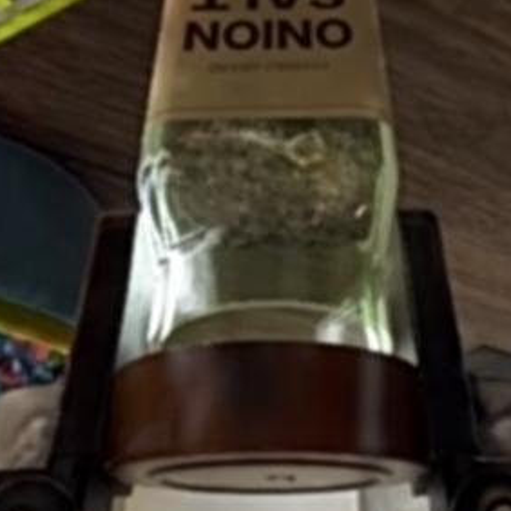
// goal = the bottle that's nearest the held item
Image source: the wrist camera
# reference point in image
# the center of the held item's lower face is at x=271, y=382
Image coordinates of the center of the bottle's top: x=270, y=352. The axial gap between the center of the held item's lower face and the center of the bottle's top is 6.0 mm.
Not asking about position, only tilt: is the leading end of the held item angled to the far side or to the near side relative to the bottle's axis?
Near side
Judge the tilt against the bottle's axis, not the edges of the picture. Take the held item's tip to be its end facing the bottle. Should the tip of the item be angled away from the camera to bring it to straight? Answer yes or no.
yes
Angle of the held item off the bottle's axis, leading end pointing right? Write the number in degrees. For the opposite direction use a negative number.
0
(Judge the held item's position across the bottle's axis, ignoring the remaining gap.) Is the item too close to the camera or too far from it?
Too close
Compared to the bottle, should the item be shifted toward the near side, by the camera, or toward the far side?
Toward the far side, 4 mm.
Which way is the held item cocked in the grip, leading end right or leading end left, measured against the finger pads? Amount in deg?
0 deg
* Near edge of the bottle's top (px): x=271, y=299
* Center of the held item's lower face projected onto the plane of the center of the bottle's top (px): x=271, y=341
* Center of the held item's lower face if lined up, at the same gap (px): x=270, y=392
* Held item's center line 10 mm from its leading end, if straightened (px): x=270, y=458
